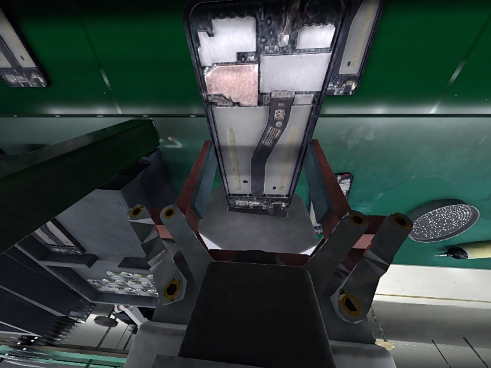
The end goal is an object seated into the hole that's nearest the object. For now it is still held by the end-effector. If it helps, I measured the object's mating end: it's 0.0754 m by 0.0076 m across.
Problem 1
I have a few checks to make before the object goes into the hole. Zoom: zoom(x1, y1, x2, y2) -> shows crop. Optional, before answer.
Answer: zoom(120, 0, 420, 300)
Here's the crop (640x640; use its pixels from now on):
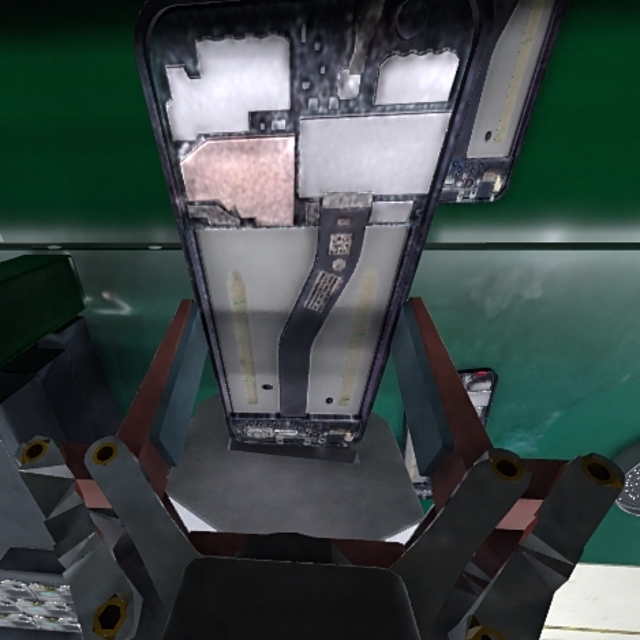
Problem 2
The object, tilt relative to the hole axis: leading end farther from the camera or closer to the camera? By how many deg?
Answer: 16 degrees farther
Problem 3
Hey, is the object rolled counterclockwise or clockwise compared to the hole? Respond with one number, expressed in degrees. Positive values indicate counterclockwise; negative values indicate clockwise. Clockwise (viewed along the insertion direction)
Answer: 1
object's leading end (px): (294, 440)
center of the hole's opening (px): (293, 450)
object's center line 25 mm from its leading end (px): (295, 415)
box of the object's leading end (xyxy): [238, 433, 351, 447]
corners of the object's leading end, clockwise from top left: (240, 433), (350, 436), (351, 447), (238, 444)
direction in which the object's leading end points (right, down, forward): [0.05, 0.65, 0.76]
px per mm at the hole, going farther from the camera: 1.2
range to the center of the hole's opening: 20.1 cm
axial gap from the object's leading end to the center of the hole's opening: 7.9 mm
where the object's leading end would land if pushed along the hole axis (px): (293, 450)
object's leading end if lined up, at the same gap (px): (295, 440)
